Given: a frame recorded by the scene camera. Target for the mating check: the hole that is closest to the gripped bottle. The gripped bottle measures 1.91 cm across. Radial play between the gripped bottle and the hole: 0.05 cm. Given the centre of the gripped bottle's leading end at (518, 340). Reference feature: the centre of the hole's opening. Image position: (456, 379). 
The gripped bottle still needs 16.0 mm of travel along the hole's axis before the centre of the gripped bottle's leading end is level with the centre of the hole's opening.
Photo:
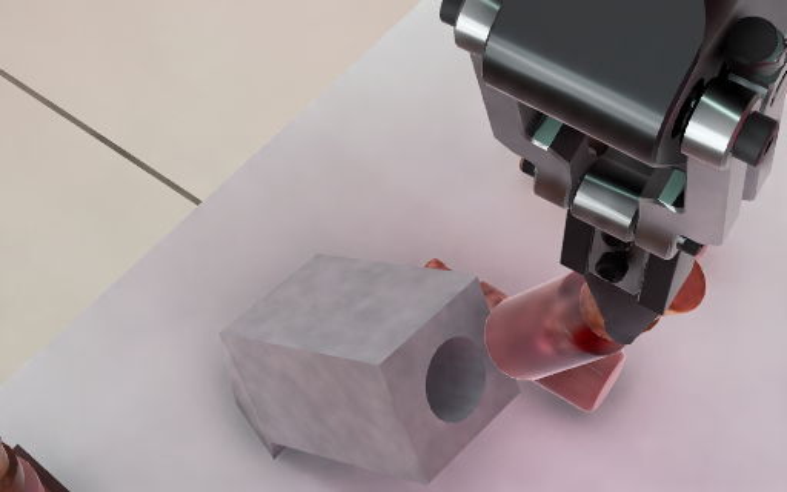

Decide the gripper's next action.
Tilt the gripped bottle's rear end 15.8 deg toward the bottom of the picture and 21.1 deg away from the viewer, pivoting on its leading end. Move the gripped bottle 11.3 mm toward the bottom of the picture. Then push it straight in.
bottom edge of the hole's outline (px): (448, 423)
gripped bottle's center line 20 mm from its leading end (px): (565, 321)
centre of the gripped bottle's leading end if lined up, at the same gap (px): (508, 390)
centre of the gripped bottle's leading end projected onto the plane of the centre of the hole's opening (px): (465, 331)
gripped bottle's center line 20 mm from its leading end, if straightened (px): (588, 352)
